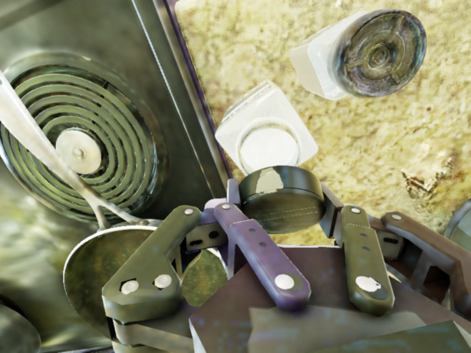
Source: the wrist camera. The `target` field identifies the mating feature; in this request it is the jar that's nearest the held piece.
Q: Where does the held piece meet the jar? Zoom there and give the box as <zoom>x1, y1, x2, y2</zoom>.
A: <zoom>150, 100, 350, 300</zoom>
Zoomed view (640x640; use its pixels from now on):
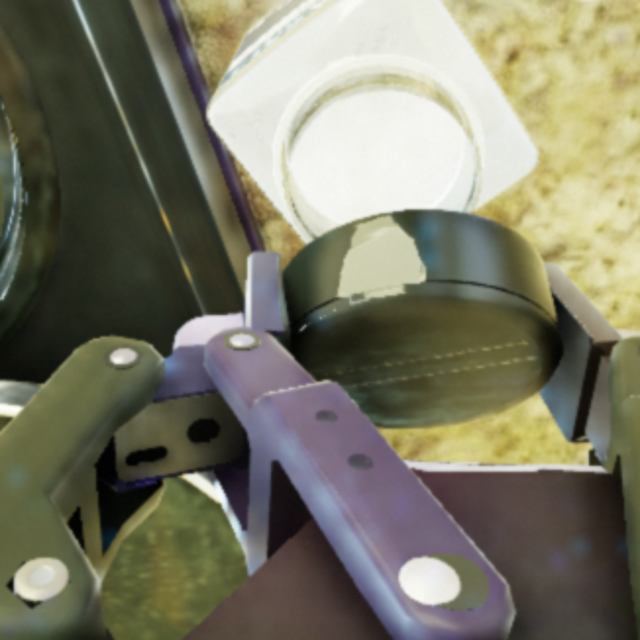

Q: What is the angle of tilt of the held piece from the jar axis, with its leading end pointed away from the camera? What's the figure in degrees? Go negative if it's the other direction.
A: -27.1

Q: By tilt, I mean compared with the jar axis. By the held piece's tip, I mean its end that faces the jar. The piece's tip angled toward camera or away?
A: toward

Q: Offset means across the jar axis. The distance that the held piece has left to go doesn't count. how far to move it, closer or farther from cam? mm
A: closer, 11.4 mm

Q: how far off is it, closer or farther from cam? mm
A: farther, 11.4 mm
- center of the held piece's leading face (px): (408, 291)
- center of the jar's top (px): (382, 182)
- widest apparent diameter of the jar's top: 202 px
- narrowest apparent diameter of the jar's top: 184 px
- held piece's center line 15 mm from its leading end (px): (415, 354)
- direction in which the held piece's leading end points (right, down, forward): [0.02, -0.80, 0.61]
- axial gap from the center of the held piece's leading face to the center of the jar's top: 35.5 mm
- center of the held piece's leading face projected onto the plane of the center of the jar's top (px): (394, 223)
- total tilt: 27.5°
